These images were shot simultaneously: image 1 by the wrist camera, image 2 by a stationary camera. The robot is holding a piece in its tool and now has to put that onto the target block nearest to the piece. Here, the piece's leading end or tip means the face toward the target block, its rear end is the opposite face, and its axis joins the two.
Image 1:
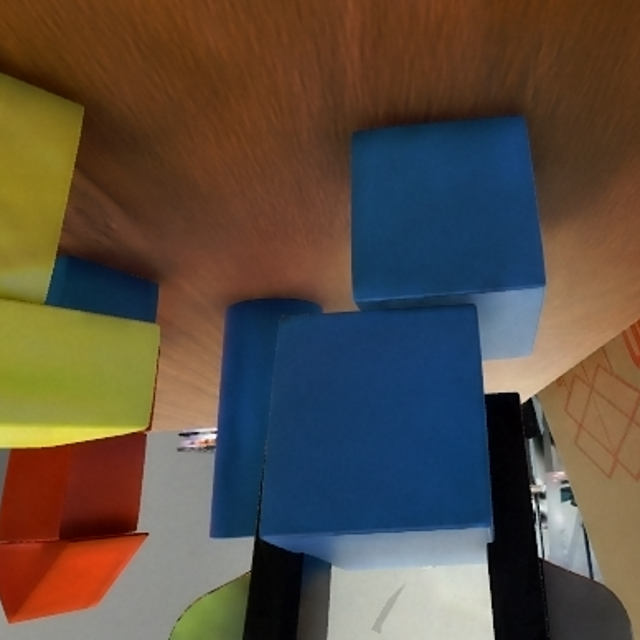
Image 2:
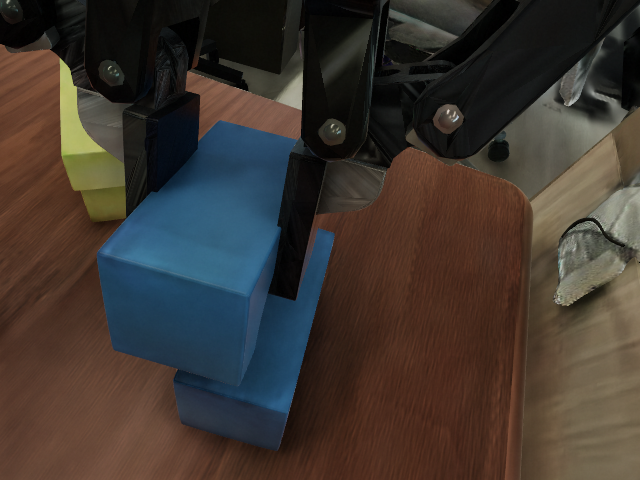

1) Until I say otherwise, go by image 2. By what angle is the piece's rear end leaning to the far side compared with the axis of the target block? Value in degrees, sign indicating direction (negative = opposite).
8.7
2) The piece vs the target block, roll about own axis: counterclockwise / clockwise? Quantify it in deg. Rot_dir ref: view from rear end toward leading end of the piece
1.2° clockwise
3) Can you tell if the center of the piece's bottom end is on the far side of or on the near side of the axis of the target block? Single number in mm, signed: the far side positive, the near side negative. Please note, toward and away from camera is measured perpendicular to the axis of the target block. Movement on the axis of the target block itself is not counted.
1.6
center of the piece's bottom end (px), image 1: (401, 370)
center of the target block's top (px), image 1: (460, 336)
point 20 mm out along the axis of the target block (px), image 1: (469, 455)
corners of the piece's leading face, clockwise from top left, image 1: (277, 313), (477, 300), (484, 409), (350, 417)
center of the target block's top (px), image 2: (266, 295)
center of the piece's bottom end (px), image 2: (225, 277)
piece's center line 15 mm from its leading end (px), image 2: (227, 234)
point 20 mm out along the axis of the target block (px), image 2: (271, 248)
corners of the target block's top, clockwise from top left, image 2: (249, 208), (337, 231), (289, 415), (169, 382)
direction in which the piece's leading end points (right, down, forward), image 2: [-0.17, 0.76, 0.63]
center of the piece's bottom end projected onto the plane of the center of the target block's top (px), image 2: (225, 288)
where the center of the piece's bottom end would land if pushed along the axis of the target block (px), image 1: (400, 342)
